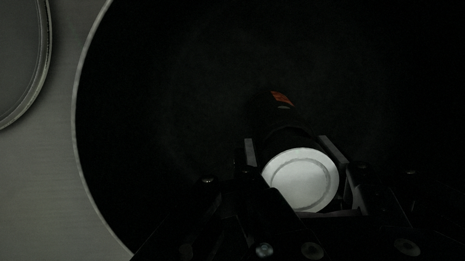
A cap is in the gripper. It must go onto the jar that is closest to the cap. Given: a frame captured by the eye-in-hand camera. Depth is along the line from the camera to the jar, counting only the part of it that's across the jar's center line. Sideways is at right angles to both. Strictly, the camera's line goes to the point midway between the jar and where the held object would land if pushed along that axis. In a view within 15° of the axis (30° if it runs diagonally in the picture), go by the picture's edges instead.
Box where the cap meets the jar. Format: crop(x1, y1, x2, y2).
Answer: crop(260, 100, 370, 210)
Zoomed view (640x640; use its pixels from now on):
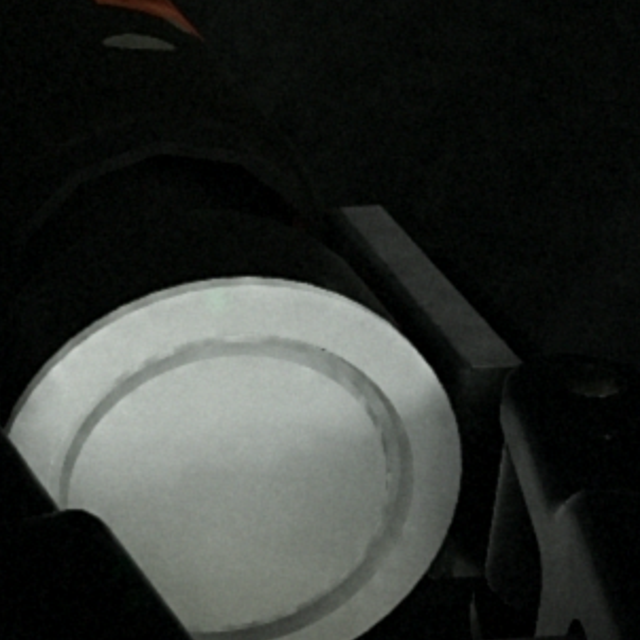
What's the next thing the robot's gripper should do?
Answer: Move the cap 3.0 mm right and 3.2 mm to the near side. Then guide it straight on.
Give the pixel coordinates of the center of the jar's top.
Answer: (165, 296)
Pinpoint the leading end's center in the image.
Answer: (182, 400)
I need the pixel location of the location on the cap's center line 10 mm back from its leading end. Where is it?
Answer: (207, 455)
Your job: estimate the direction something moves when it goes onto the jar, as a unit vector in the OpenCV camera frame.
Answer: [-0.01, -0.37, 0.93]
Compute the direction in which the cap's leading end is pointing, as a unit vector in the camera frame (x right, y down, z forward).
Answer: [-0.02, -0.36, 0.93]
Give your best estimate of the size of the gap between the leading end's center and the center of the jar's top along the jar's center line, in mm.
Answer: 14.8
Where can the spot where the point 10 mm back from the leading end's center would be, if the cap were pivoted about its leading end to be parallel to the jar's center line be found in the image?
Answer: (207, 456)
